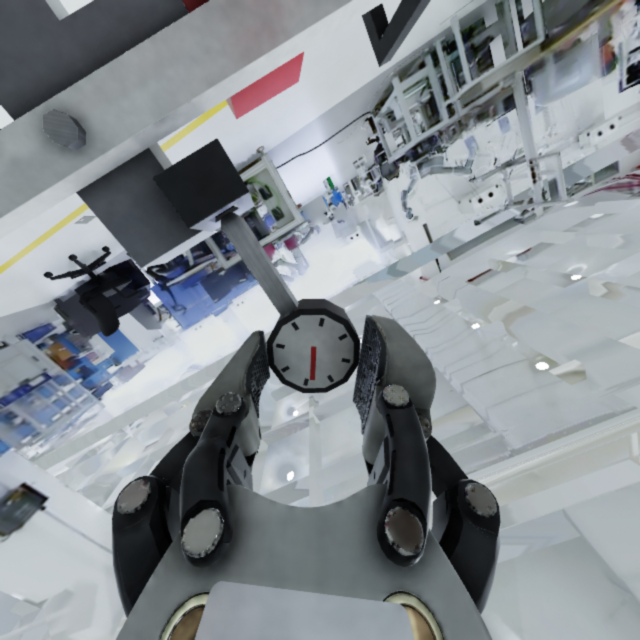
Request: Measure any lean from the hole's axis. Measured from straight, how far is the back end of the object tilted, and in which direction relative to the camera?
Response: 5.6°, toward the camera
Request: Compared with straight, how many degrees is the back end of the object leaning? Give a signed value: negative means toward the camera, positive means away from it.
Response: -5.6°
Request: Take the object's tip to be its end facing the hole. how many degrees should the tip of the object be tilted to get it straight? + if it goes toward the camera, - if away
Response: +5.6°
